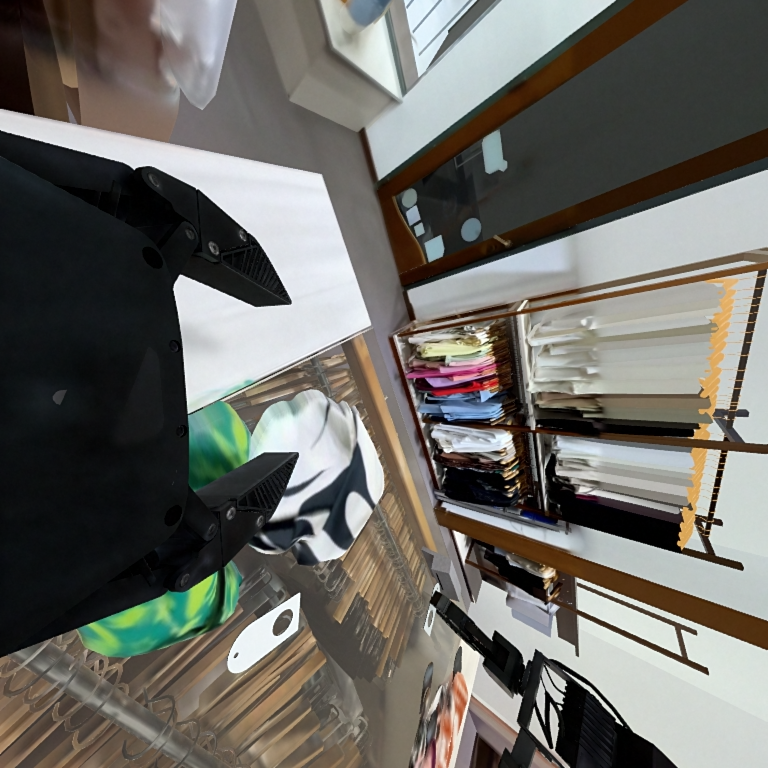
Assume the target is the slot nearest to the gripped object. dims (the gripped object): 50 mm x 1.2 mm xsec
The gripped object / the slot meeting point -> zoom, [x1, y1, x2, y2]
[400, 570, 500, 670]
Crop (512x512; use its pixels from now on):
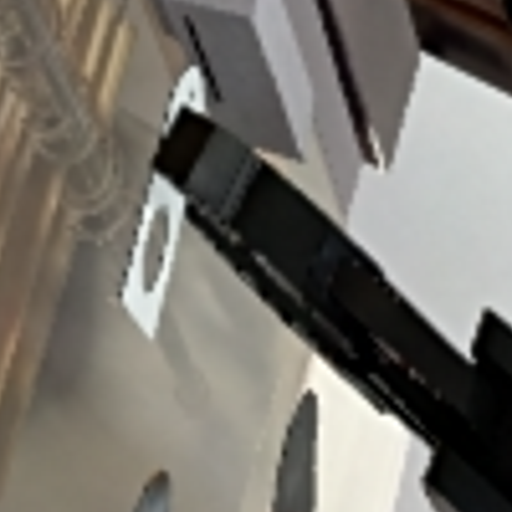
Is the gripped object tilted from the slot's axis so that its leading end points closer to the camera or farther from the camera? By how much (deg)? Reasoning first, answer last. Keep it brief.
If it were straight, the gripped object would be seen about 67° from end-on
It's seen about 76° from end-on
Its rear end leans 76 - 67 = 9° farther from the camera, so its leading end points closer to the camera
=> Closer, 9 degrees
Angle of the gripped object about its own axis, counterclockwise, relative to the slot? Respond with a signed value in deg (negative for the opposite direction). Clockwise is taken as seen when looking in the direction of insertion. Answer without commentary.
-2
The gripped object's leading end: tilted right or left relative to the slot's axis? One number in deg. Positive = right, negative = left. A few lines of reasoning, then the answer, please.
Leading end at (197, 70)
50 mm back along its center line: (164, 205)
If it were straight, that would be at (174, 203)
The difference has a component of 10.1 px left
At about 2.61 px/mm, that's 10.1 / 2.61 = 3.9 mm
Its rear end leans asin(3.9 / 50) = 4° that way, so its leading end points right
=> +4
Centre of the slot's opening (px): (203, 60)
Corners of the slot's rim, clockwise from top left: (186, 24), (192, 26), (219, 95), (213, 93)
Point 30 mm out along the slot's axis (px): (190, 137)
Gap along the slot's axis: 2.4 mm
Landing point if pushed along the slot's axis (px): (198, 64)
